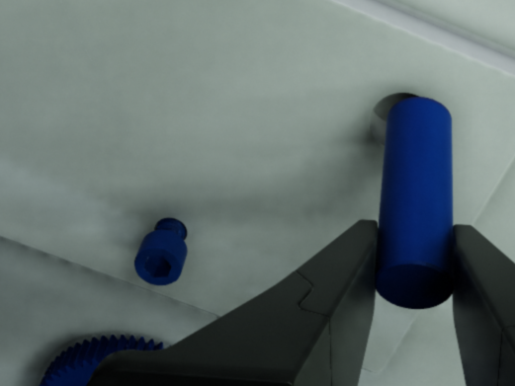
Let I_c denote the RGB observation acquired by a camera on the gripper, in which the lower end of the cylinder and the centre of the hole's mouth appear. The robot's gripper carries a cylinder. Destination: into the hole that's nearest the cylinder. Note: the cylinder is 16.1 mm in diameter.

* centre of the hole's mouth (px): (402, 122)
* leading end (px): (419, 119)
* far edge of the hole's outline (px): (405, 150)
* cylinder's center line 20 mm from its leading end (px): (417, 179)
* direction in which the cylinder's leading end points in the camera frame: [0.13, -0.61, 0.78]
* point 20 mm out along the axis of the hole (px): (406, 164)
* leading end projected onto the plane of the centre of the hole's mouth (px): (418, 110)
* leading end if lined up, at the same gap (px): (403, 131)
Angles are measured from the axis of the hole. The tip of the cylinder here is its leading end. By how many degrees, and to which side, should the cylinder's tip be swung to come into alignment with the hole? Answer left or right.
6 degrees, left
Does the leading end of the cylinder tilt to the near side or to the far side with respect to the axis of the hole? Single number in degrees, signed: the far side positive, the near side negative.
-14
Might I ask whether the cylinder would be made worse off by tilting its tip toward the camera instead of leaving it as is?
Yes
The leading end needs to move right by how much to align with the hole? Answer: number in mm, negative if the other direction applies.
-4.3
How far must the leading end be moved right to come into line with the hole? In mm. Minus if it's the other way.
-4.3
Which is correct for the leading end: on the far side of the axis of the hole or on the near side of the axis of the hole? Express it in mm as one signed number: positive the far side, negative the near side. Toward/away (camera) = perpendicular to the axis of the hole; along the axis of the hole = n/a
-3.0
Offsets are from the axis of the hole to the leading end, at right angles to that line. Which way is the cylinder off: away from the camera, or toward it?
toward
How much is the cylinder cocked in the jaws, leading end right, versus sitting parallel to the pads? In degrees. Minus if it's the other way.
1
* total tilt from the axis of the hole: 15°
